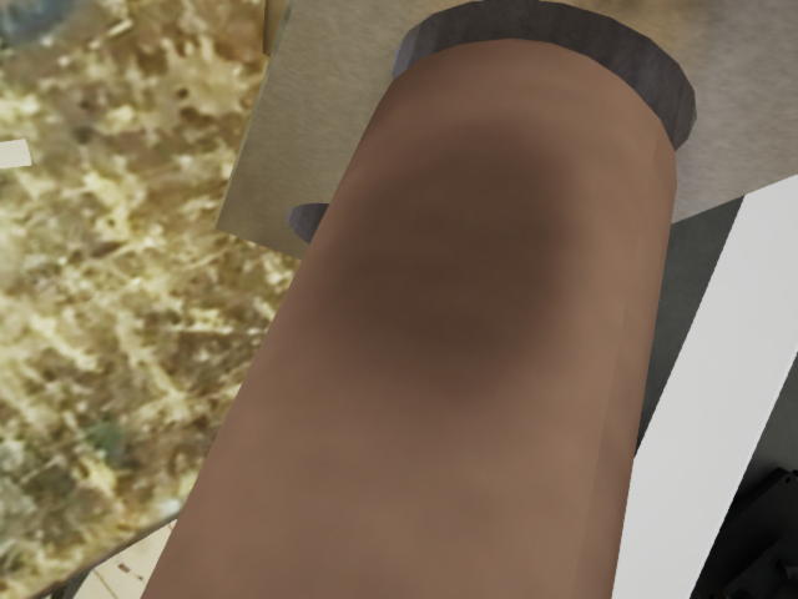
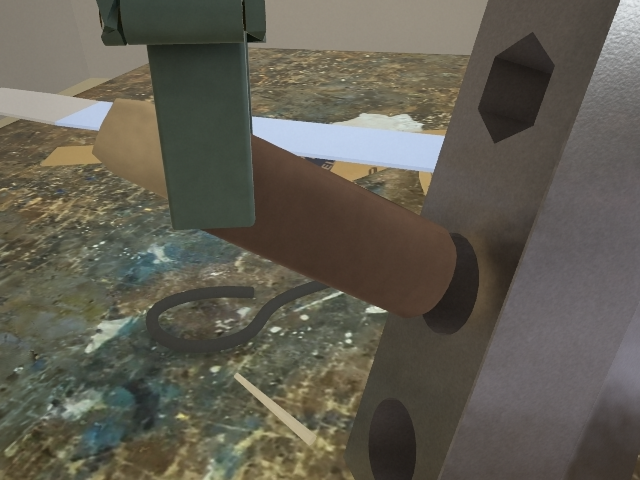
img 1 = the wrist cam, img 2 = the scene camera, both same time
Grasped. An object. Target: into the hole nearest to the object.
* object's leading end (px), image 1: (523, 147)
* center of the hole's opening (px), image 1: (536, 105)
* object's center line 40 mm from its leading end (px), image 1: (424, 459)
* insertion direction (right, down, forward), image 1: [0.27, -0.93, 0.27]
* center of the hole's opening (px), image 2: (446, 283)
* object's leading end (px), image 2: (429, 275)
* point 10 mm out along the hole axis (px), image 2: (422, 280)
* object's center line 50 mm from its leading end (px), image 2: (306, 218)
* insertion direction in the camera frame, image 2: [0.92, 0.14, 0.38]
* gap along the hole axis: 7.1 mm
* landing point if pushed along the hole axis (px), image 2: (446, 278)
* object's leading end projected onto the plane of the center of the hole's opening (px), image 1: (536, 96)
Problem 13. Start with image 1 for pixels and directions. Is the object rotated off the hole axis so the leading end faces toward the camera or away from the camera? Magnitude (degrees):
away, 15 degrees
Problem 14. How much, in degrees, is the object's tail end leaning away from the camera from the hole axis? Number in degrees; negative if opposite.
-15
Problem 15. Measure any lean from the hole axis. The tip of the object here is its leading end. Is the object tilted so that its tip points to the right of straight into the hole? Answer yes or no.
yes
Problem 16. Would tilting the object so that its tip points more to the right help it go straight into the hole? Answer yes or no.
no
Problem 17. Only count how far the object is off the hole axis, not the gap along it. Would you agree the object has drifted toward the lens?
Yes
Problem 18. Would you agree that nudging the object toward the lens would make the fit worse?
Yes
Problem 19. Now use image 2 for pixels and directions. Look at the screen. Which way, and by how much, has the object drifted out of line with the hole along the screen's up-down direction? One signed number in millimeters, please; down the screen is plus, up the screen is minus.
-2.0 mm
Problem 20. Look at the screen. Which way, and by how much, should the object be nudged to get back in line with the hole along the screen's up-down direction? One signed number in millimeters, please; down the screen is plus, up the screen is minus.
+2.0 mm
